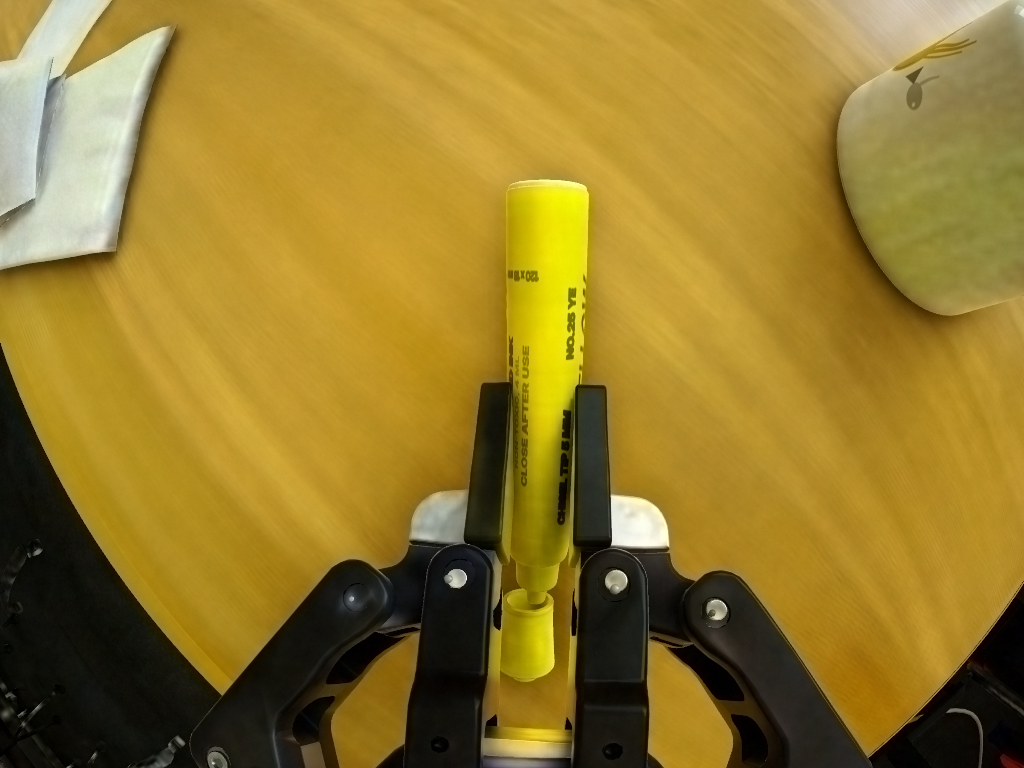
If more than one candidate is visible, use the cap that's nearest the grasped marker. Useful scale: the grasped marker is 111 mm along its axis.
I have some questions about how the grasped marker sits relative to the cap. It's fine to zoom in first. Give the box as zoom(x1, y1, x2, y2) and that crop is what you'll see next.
zoom(470, 510, 620, 660)
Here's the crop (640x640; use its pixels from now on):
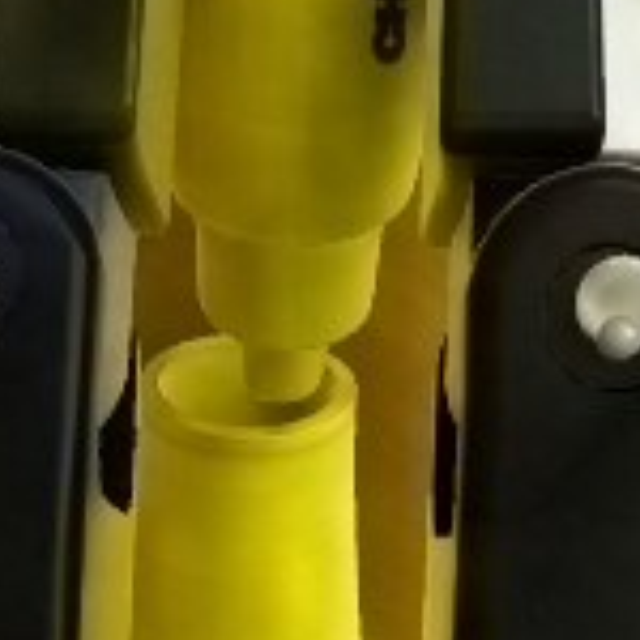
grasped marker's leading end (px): (280, 400)
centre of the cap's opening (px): (247, 383)
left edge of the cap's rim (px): (159, 379)
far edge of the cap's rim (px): (250, 341)
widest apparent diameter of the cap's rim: 177 px
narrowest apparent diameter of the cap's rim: 85 px
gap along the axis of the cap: 1.7 mm
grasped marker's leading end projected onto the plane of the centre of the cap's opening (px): (279, 421)
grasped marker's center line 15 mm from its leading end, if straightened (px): (289, 206)

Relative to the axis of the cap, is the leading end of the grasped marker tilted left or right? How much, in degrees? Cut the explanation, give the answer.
0 degrees

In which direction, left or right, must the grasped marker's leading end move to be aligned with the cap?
left

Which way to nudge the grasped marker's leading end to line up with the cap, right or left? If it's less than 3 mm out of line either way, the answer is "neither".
neither

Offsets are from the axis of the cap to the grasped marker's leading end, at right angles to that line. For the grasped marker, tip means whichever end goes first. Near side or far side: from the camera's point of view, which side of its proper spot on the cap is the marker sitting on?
Near side

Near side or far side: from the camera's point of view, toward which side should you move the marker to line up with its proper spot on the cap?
Far side

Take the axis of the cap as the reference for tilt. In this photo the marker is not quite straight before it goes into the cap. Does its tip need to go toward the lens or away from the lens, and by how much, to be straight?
Toward the lens, 11°

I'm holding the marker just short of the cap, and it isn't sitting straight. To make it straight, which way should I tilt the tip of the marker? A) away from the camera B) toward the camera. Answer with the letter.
B
